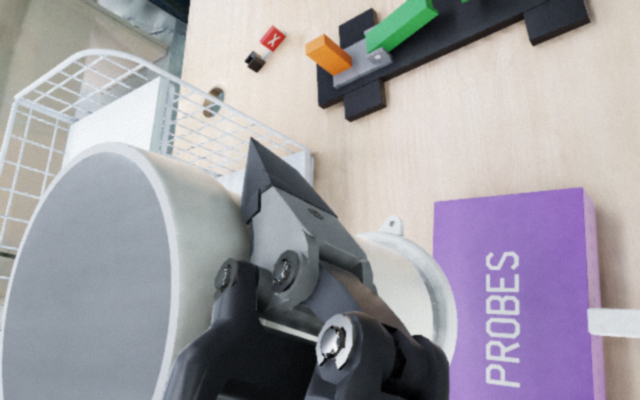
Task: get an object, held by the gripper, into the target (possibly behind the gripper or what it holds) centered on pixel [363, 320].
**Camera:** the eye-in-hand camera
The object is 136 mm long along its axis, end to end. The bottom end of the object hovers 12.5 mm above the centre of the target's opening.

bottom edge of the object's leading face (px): (360, 394)

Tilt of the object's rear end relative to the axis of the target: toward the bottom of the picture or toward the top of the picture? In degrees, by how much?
4° down

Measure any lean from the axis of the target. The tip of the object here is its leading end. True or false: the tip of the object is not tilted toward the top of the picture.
False
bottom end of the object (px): (366, 317)
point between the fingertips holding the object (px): (179, 289)
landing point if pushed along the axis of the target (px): (380, 319)
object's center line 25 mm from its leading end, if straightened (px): (335, 312)

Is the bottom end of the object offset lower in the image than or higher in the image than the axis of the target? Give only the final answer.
higher

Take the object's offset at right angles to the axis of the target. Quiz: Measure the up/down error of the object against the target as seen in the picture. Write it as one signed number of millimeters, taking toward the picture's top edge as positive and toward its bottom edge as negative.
+1.3 mm

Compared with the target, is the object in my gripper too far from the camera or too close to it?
It's too close to the camera.

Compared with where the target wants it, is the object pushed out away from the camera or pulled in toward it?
Pulled in
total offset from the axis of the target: 9.7 mm
